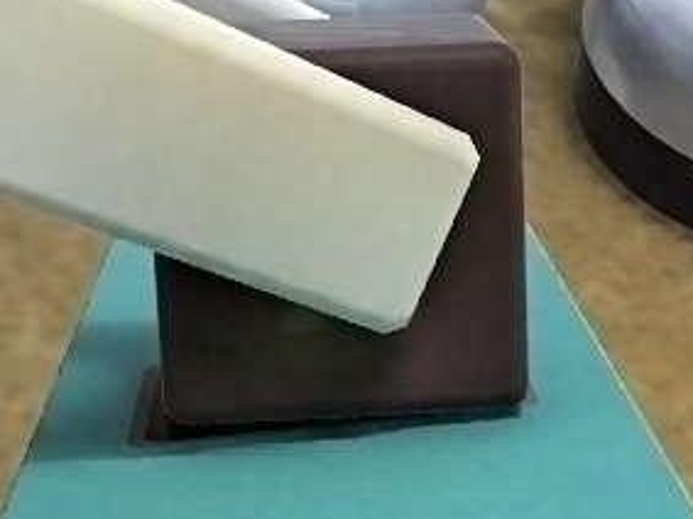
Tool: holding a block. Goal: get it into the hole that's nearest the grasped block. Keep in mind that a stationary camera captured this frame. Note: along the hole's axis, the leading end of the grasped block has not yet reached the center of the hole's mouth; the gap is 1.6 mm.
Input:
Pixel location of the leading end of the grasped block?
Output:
(342, 381)
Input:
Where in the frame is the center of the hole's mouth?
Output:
(330, 384)
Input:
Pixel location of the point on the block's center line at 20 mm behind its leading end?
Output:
(332, 164)
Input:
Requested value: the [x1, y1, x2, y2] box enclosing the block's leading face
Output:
[165, 338, 530, 431]
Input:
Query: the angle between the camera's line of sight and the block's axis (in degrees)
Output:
77
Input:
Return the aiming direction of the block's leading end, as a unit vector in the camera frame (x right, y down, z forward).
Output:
[0.03, 0.96, 0.27]
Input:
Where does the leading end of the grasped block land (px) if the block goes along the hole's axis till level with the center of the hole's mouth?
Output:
(343, 398)
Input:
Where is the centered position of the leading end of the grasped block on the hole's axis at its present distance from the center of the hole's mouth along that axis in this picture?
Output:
(328, 367)
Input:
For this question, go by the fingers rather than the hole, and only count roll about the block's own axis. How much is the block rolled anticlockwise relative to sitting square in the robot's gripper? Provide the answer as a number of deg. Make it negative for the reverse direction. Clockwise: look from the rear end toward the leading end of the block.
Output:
5
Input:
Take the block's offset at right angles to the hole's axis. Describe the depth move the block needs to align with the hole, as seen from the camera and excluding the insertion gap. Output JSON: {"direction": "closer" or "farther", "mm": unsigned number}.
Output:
{"direction": "farther", "mm": 7}
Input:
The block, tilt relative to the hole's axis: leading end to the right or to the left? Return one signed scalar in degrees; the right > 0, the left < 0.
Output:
-3
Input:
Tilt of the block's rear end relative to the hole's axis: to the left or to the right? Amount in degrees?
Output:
3° right
